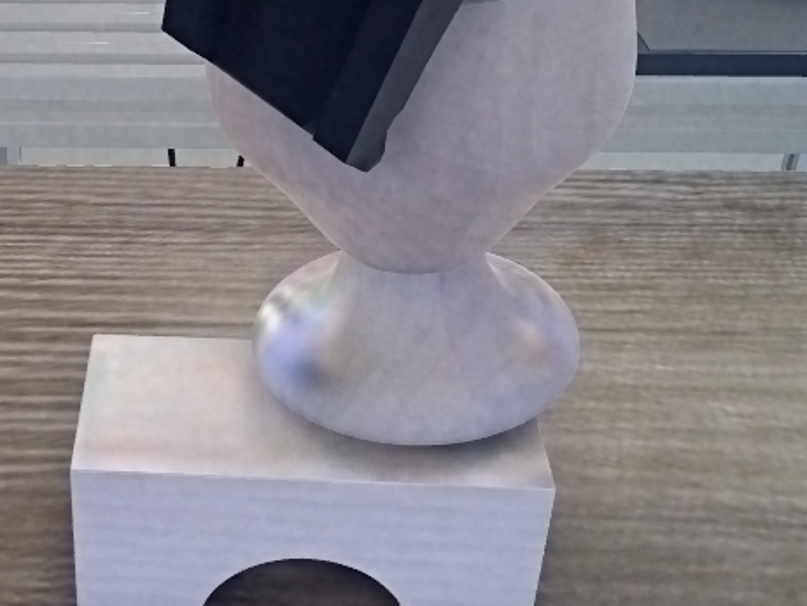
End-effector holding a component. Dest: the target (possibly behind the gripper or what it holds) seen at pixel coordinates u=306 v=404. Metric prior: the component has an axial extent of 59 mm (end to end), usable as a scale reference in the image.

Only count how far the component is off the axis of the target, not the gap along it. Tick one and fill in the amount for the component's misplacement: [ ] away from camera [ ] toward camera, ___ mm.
Away from camera, 9.3 mm

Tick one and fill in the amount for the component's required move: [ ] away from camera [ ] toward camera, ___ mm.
Toward camera, 9.3 mm

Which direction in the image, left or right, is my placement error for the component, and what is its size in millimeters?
Right, 13.3 mm

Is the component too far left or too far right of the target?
right

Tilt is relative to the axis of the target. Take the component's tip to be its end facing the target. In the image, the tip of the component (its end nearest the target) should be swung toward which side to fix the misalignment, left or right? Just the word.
left

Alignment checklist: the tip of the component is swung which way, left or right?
right

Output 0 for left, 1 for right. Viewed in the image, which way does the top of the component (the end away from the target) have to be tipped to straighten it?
1
